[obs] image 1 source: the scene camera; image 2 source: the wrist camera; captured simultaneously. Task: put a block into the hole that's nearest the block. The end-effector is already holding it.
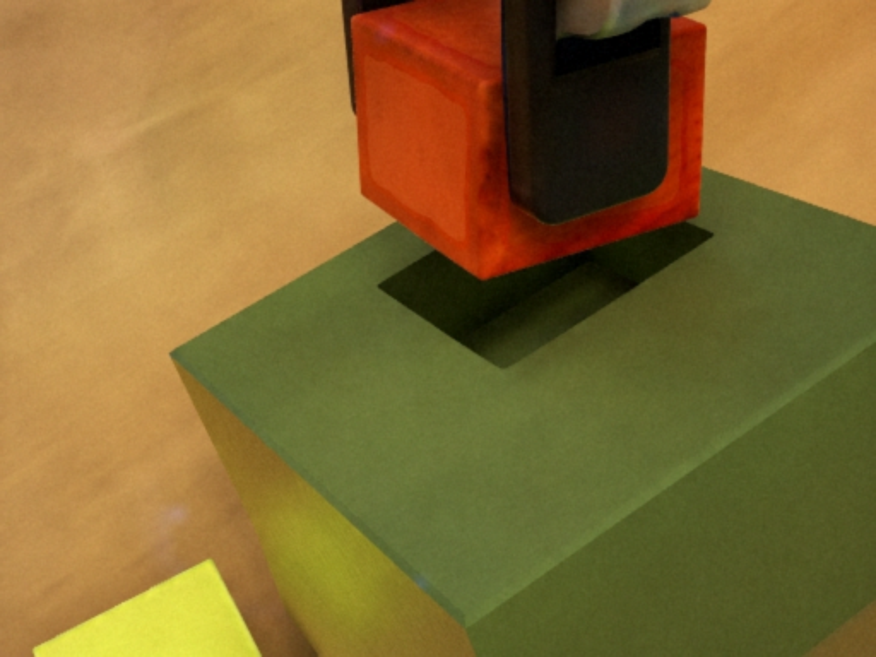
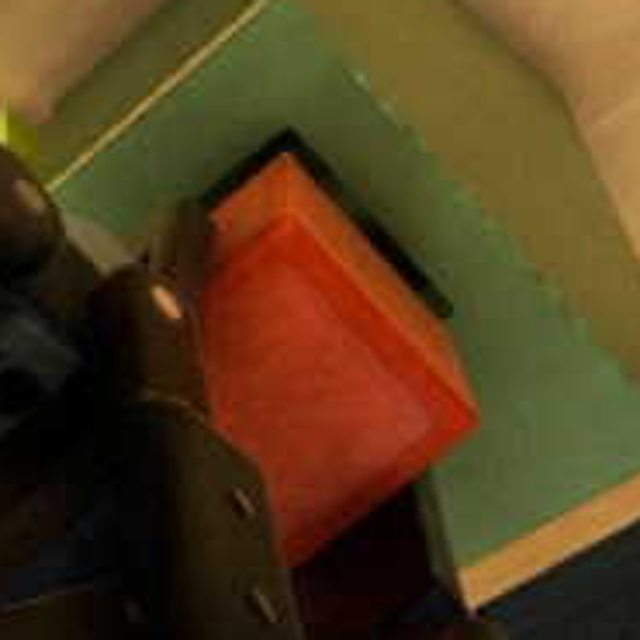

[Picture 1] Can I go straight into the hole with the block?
No. Tilt the block's rear end 15° left and 3° towards the camera, pivoting on its leading end. Then slide it straight in.
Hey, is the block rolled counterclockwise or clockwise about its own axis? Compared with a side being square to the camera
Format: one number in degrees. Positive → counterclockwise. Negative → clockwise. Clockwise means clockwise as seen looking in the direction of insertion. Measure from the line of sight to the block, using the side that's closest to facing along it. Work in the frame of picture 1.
33
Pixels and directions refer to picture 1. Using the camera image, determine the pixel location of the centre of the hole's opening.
(536, 262)
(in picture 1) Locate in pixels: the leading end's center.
(523, 207)
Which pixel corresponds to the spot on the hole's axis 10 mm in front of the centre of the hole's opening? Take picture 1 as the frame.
(519, 206)
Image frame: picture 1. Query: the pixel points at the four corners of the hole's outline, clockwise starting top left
(370, 287), (564, 173), (718, 234), (503, 370)
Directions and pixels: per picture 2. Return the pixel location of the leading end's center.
(271, 316)
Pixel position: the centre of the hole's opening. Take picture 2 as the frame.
(281, 286)
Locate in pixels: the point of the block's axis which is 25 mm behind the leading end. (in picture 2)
(275, 396)
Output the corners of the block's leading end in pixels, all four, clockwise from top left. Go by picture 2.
(97, 307), (285, 148), (446, 326), (258, 476)
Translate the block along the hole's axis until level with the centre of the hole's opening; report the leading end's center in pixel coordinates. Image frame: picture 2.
(284, 285)
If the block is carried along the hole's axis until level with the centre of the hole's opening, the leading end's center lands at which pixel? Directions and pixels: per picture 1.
(540, 261)
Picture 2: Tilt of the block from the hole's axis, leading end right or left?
left
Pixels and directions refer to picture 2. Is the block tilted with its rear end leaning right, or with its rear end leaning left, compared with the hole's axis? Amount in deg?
right, 10°
